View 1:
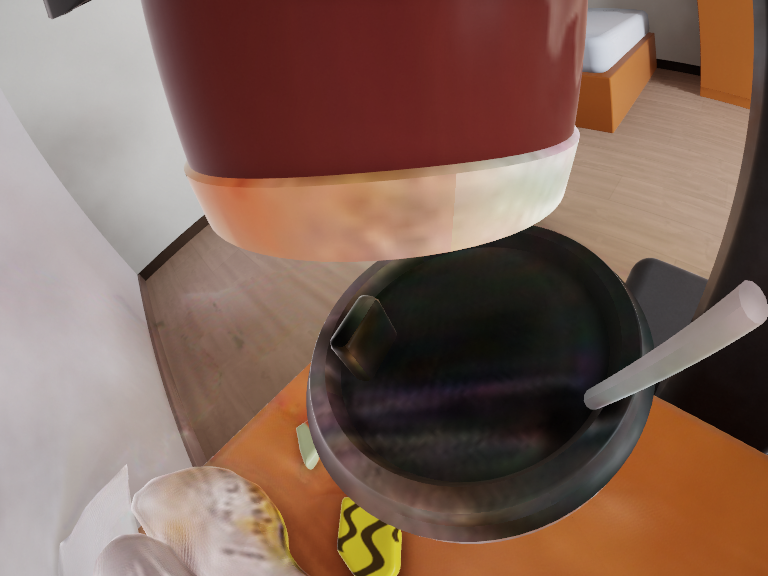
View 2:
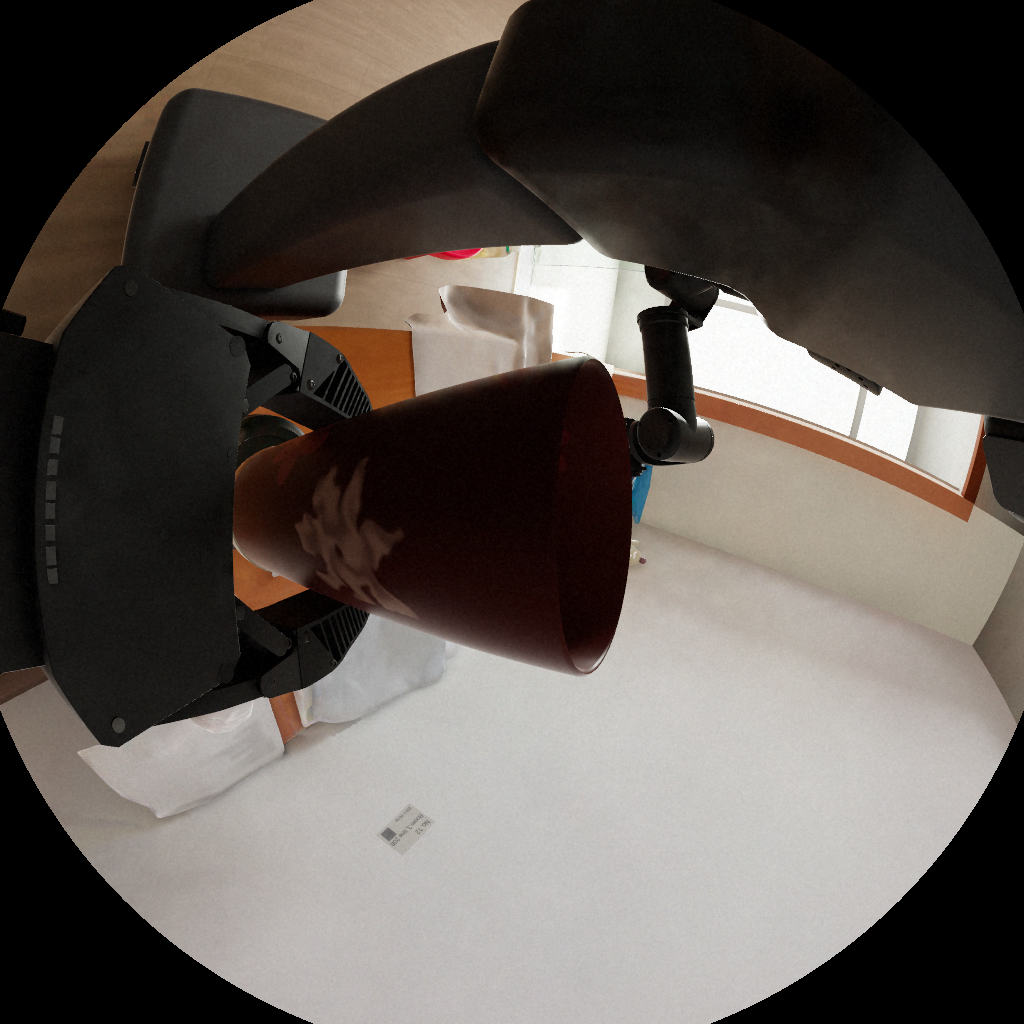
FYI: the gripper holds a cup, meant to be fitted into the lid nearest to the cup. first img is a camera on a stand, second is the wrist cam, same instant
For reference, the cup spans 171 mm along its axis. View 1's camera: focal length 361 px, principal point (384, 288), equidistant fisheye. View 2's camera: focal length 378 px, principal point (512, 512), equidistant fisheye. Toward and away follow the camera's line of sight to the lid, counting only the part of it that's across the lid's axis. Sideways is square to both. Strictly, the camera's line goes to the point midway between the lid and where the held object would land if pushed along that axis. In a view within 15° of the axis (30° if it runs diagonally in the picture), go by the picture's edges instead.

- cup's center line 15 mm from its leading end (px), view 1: (375, 87)
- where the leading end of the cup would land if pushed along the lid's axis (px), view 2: (250, 489)
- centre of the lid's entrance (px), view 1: (465, 330)

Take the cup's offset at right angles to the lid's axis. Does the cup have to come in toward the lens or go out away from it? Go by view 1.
in

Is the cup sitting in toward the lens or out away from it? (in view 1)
out

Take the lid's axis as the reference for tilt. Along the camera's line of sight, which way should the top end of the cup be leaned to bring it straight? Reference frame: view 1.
Toward the camera

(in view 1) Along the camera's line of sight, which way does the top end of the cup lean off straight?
Away from the camera
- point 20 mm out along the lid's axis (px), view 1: (445, 268)
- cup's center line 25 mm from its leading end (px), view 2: (298, 509)
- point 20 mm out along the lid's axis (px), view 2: (279, 498)
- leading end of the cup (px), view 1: (383, 168)

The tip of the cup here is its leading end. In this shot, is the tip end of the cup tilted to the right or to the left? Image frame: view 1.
It's tilted to the left.

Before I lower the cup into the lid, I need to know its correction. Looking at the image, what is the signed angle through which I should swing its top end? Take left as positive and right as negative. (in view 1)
16°
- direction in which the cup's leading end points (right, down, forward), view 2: [-0.89, -0.02, 0.45]
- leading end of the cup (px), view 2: (276, 509)
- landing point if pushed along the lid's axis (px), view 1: (437, 304)
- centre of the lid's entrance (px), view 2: (265, 489)

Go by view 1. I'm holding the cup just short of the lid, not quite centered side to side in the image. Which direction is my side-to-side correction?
Rightward.

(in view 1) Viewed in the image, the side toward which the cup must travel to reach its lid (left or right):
Right
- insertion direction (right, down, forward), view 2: [-0.85, -0.31, 0.43]
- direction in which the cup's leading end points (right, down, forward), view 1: [0.08, 0.79, 0.61]
